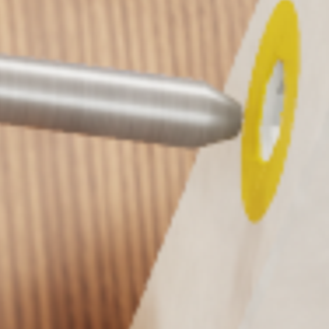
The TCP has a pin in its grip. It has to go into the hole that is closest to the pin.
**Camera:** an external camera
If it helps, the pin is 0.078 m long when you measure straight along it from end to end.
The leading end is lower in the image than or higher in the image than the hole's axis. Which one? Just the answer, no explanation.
Lower

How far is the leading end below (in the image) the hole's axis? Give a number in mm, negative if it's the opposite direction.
1.7
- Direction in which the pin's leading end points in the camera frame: [0.98, 0.12, 0.17]

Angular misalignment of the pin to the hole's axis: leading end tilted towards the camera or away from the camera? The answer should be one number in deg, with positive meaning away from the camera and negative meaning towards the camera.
2
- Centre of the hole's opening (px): (270, 110)
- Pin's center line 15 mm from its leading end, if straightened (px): (111, 102)
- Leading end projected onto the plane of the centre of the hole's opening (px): (270, 125)
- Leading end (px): (239, 120)
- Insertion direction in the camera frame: [0.98, 0.14, 0.14]

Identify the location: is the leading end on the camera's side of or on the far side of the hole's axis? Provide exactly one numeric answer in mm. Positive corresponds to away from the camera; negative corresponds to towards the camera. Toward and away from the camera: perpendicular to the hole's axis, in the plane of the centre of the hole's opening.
-1.3
